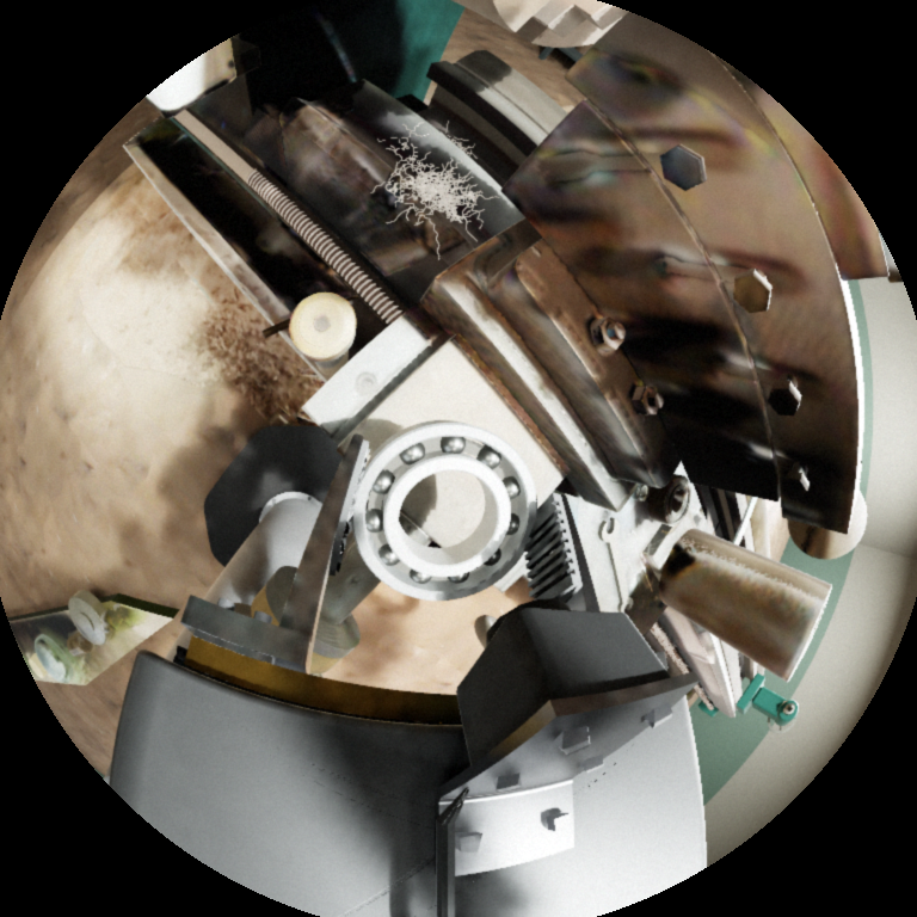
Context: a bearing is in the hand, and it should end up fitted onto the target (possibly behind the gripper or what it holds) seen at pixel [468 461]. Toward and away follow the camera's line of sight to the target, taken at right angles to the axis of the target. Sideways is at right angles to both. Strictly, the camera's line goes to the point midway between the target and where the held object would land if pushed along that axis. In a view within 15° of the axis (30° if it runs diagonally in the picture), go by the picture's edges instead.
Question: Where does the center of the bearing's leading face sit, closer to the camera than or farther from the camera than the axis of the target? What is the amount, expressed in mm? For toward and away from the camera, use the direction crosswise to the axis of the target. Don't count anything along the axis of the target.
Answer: closer, 22.1 mm

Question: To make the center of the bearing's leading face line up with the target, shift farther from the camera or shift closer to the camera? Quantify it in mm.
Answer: farther, 22.1 mm

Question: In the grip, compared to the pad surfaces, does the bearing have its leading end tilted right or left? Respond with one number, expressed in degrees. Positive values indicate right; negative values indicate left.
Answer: 0

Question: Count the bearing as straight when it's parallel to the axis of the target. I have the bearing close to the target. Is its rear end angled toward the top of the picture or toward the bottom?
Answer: Bottom

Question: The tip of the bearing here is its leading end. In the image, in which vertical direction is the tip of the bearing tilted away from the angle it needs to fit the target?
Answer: Up
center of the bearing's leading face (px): [441, 506]
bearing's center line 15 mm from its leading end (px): [448, 519]
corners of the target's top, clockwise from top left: [334, 450], [458, 331], [571, 470], [476, 578]
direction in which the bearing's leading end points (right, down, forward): [-0.23, -0.17, 0.96]
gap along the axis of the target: 53.9 mm
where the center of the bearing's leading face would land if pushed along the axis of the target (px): [415, 482]
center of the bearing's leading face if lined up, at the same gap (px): [511, 477]
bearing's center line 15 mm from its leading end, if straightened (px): [452, 516]
